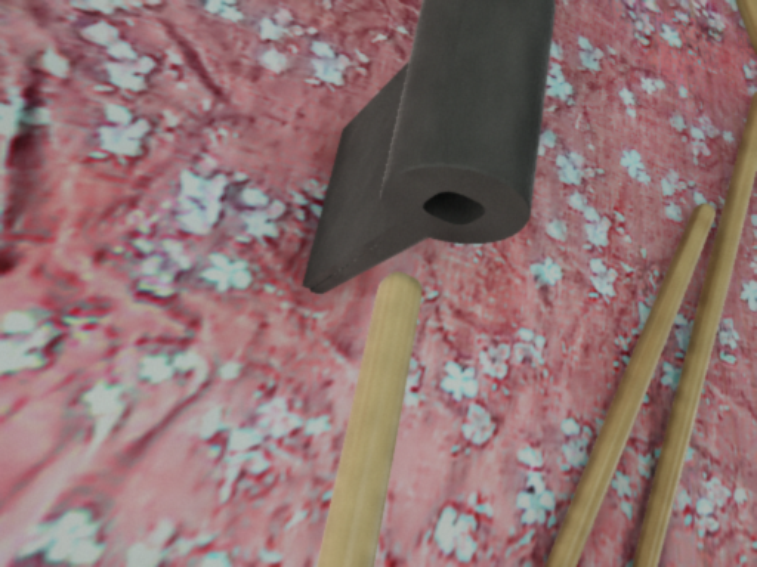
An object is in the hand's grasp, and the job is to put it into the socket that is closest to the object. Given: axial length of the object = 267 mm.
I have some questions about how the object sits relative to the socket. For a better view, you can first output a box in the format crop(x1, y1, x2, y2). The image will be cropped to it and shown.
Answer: crop(200, 70, 610, 480)
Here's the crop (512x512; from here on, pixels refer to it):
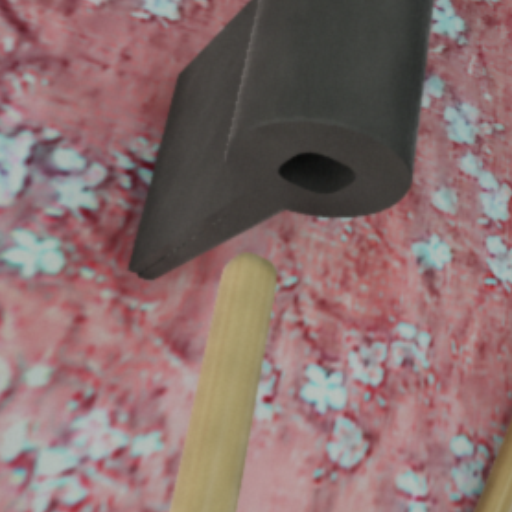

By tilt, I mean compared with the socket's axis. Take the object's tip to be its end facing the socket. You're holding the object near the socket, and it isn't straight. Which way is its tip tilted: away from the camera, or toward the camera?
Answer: away

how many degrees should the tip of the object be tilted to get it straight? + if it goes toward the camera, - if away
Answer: +8.2°

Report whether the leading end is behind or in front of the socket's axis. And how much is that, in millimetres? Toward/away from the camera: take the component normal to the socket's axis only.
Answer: 3 mm in front

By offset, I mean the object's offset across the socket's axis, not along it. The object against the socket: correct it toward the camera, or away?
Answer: away

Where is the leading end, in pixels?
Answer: (252, 260)

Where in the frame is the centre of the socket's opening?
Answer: (316, 174)

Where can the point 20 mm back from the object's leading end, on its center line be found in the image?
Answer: (226, 395)

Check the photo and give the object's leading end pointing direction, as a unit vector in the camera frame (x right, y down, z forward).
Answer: [0.18, -0.84, 0.52]

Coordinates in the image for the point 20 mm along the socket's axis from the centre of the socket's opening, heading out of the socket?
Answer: (295, 300)

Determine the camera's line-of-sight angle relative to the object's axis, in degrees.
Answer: 58.1

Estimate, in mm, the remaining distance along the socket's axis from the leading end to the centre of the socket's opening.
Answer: 16 mm

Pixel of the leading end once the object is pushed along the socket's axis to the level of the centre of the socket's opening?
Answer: (272, 156)

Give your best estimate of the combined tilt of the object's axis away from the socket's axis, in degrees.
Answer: 8.2
